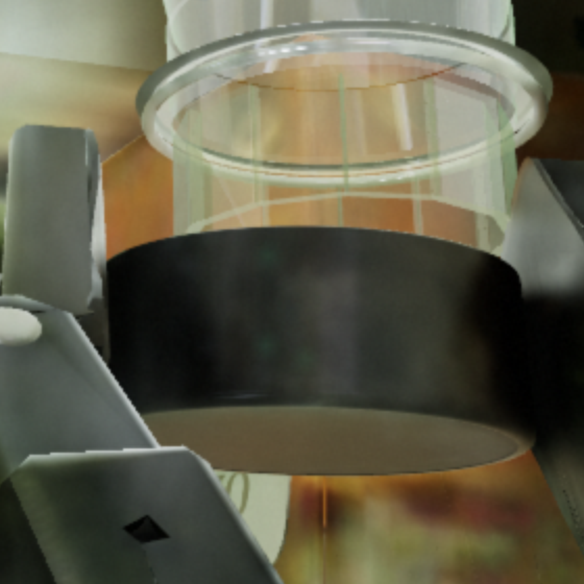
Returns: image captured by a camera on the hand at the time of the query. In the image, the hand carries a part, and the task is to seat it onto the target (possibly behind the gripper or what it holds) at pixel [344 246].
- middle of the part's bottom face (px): (302, 279)
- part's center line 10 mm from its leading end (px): (304, 387)
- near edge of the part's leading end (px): (297, 222)
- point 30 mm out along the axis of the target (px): (357, 558)
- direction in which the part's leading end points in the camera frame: [0.04, -0.95, 0.31]
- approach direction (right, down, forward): [0.04, -0.94, 0.34]
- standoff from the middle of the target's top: 6.3 mm
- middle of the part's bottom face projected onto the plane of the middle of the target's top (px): (300, 213)
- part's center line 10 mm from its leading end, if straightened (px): (305, 386)

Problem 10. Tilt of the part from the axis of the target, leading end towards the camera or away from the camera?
towards

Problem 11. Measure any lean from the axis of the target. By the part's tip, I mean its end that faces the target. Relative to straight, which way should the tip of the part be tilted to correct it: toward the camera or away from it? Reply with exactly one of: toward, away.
away

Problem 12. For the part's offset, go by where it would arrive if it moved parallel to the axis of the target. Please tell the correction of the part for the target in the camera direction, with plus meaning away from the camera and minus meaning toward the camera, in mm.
+10.8 mm
